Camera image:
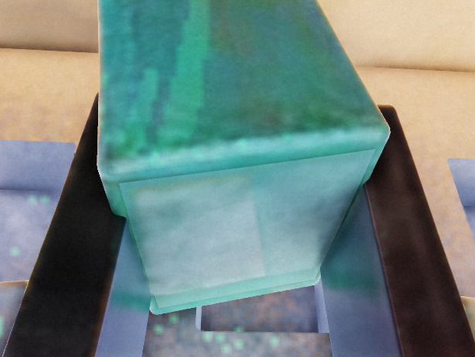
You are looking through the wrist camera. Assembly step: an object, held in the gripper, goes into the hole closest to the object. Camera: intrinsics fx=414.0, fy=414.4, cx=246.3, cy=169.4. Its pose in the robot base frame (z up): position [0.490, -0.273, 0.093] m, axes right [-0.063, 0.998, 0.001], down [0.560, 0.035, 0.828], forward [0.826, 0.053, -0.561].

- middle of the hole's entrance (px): [268, 229]
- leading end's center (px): [215, 198]
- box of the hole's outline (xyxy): [193, 148, 347, 333]
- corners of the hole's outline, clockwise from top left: [206, 148], [324, 152], [347, 333], [193, 330]
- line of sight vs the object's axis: 34.1 degrees
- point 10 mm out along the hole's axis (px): [273, 206]
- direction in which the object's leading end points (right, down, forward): [-0.06, 0.62, 0.79]
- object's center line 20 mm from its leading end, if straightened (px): [216, 131]
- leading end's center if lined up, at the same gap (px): [274, 201]
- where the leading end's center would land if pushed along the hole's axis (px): [215, 226]
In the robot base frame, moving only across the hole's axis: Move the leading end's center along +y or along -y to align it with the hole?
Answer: +y
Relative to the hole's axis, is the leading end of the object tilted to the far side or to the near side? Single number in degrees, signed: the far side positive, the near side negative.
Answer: -3.9
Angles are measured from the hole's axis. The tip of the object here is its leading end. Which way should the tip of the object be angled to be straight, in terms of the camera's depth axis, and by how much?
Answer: Away from the camera, 3.9°
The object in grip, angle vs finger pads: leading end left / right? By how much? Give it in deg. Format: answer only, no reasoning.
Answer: 0.8 degrees right
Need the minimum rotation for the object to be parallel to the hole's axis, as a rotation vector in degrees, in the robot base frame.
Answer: [0, 4, 0]
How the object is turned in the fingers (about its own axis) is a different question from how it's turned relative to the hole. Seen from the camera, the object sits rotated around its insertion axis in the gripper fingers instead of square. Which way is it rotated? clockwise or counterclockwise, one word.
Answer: counterclockwise
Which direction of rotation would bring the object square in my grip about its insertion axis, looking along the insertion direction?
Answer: Clockwise
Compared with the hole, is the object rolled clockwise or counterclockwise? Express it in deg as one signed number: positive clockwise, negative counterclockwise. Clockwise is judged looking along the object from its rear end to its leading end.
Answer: -12.2
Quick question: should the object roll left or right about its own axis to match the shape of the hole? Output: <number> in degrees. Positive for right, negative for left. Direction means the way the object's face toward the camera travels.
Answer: -12.2
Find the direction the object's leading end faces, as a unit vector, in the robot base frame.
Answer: [1.00, 0.01, 0.07]
